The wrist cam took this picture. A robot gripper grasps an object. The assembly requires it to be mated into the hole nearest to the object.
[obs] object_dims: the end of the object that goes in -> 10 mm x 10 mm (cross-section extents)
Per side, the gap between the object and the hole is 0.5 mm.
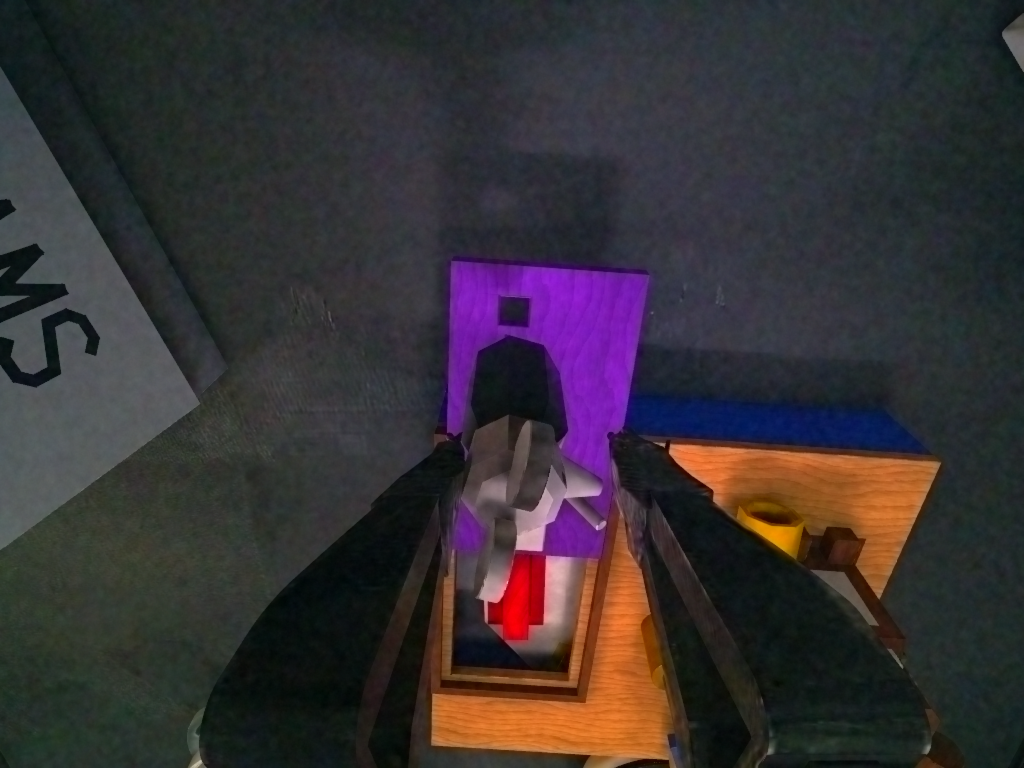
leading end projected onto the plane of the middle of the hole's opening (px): (515, 321)

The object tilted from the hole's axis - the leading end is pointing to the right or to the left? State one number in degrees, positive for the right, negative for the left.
-0.8

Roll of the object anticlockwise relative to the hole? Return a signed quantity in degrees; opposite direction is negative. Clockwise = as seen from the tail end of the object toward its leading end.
-12.3
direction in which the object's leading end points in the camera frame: [0.01, -0.45, 0.89]
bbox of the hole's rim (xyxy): [498, 296, 531, 327]

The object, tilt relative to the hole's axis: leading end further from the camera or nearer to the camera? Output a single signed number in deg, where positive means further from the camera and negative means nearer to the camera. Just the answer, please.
-0.7

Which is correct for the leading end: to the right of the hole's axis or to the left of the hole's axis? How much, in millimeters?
0 mm
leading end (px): (514, 346)
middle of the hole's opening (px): (514, 312)

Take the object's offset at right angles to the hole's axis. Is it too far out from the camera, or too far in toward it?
Too far out from the camera, 4 mm.

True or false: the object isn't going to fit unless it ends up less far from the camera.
True

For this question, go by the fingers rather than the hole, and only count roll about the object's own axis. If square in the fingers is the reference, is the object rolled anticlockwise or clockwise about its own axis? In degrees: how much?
17.5° clockwise
